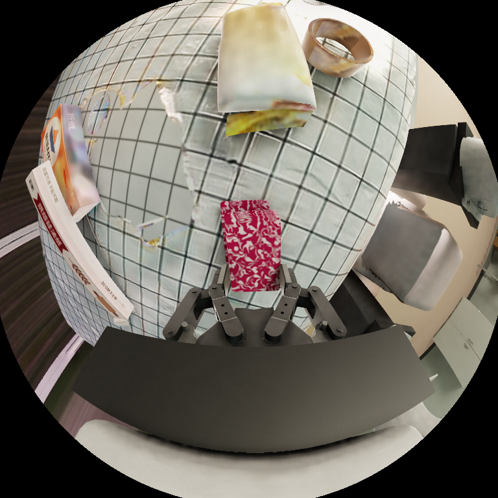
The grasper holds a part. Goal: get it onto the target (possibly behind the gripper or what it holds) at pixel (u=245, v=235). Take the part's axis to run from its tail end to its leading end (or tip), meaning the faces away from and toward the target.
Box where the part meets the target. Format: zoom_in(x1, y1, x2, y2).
zoom_in(160, 170, 310, 320)
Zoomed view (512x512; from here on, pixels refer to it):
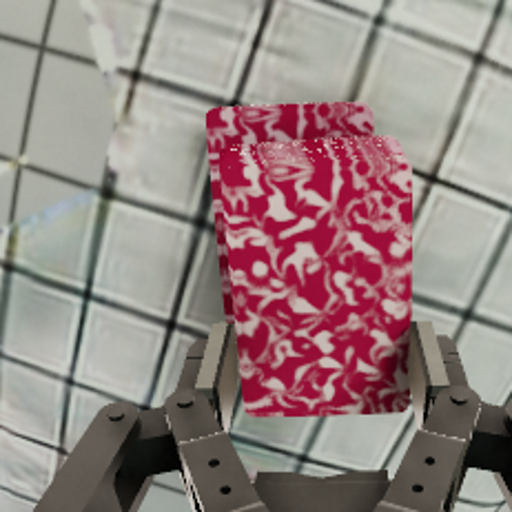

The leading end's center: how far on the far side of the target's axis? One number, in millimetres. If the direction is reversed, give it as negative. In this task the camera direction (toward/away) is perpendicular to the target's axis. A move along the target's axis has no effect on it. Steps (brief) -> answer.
Leading end at [317, 273], target at [292, 223]
Gap along the axis ≈ 27.9 mm
Pushed straight on, it lands at [318, 243]
Its miss has a component of 17.5 px farther from the camera
Scale that way ≈ 2.53 px/mm
Offset = 17.5 / 2.53 = 6.9 mm
Answer: 6.9

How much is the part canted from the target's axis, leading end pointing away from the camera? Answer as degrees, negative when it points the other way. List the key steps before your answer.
If it were straight, the part would be seen about 24° from end-on
It's seen about 17° from end-on
Its tail end leans 24 - 17 = 7° closer to the camera, so its leading end points farther from the camera
Answer: 7
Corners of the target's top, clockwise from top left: [203, 108], [369, 100], [372, 326], [226, 330]
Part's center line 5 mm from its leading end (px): [317, 278]
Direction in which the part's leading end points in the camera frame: [0.03, -0.28, 0.96]
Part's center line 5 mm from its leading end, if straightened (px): [317, 279]
